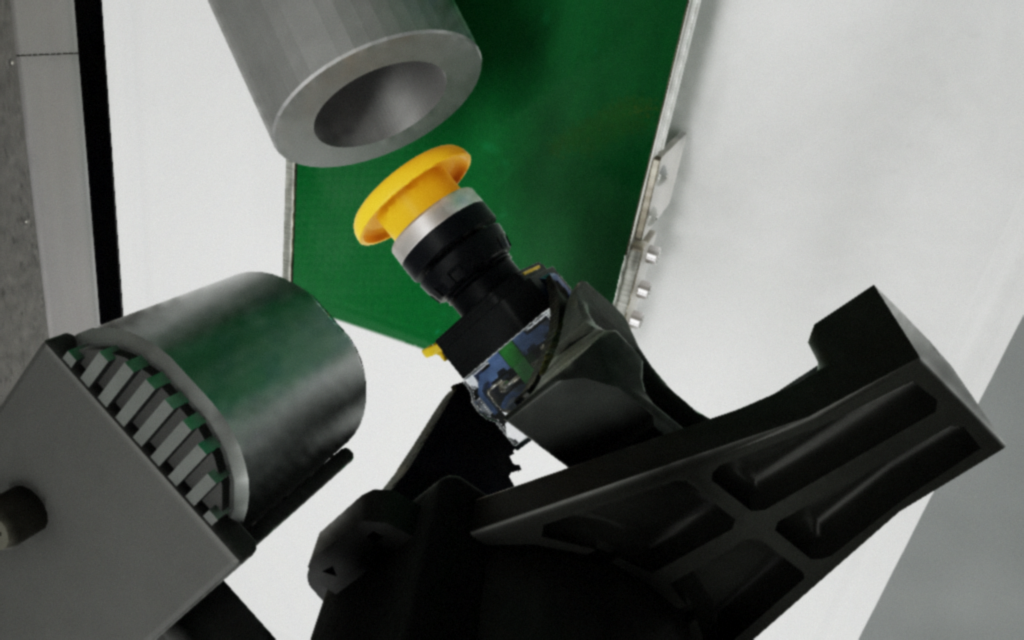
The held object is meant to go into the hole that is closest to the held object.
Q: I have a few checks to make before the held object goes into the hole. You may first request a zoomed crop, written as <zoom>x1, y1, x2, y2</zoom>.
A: <zoom>180, 0, 680, 500</zoom>
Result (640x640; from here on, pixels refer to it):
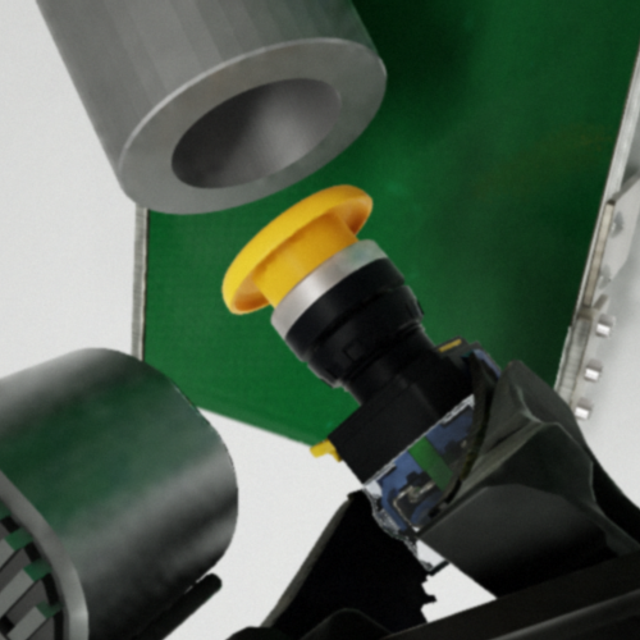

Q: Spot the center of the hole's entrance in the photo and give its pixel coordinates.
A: (258, 137)

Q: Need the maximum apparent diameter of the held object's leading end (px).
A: 166

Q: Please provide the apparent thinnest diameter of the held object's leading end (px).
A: 50

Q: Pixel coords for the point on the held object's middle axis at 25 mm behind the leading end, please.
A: (359, 327)

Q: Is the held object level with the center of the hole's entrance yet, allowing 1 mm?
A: no

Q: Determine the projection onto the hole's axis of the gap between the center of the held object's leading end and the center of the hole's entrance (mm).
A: 21.4

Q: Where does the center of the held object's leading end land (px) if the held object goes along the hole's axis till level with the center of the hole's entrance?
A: (245, 150)

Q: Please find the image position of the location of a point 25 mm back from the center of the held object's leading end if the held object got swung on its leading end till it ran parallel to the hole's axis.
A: (336, 339)

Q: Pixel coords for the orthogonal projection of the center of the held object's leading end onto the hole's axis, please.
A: (300, 223)

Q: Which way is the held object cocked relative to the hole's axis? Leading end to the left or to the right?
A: left

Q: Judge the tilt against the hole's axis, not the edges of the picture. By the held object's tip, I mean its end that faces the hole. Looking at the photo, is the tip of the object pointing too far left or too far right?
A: It's pointing too far left.

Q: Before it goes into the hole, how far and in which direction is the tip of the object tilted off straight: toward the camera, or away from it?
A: 4° toward the camera

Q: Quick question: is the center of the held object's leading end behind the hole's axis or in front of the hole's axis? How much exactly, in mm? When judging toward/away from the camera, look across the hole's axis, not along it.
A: 3.0 mm behind

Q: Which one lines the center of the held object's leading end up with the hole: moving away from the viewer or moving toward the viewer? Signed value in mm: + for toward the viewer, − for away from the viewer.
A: 3.0

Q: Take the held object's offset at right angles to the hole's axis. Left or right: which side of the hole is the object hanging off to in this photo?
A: left

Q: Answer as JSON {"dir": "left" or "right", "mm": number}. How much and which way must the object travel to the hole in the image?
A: {"dir": "right", "mm": 3.8}

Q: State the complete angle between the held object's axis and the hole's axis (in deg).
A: 13
